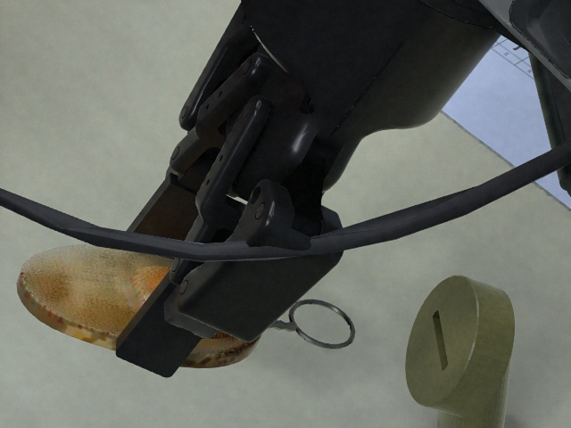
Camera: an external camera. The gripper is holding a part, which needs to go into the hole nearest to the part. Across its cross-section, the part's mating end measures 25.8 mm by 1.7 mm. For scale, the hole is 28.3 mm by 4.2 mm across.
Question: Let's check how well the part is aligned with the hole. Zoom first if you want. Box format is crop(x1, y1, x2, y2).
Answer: crop(210, 158, 480, 428)
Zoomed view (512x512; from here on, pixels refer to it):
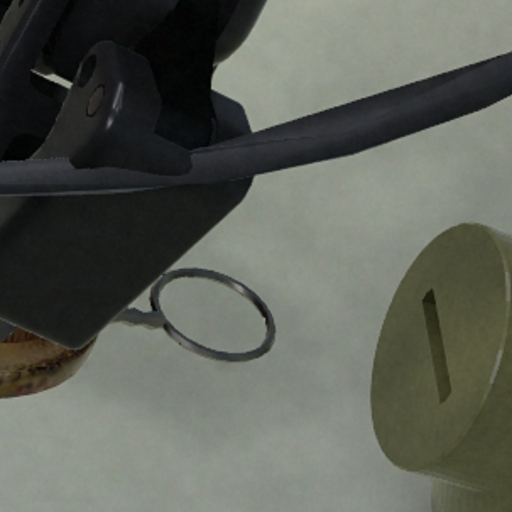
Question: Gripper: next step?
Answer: Tilt the part's rear end 6.7° toward the top of the picture and 5.0° nearer to the camera, pivoting on its leading end. Roll it 6.5° clockwise, as seen from its rear end. Move the part 6 mm toward the top of the picture and 4 mm nearer to the camera. Then push it straight in.
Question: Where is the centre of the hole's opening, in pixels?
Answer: [436, 345]
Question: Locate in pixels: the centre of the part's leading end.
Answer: [275, 325]
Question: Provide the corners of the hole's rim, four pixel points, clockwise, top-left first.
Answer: [432, 285], [452, 393], [440, 406], [421, 298]
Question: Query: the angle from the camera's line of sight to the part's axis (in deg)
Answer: 69.7°
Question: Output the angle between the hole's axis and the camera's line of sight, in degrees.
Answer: 62.1°
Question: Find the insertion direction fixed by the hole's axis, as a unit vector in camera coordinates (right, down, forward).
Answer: [0.88, 0.29, 0.38]
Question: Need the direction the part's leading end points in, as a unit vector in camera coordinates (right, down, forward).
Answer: [0.94, 0.18, 0.30]
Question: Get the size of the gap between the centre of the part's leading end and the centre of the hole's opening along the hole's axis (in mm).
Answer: 33 mm
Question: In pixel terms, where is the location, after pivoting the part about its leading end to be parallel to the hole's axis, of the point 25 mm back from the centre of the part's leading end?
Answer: [161, 290]
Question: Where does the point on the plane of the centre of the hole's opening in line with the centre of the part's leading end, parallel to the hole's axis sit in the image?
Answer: [419, 369]
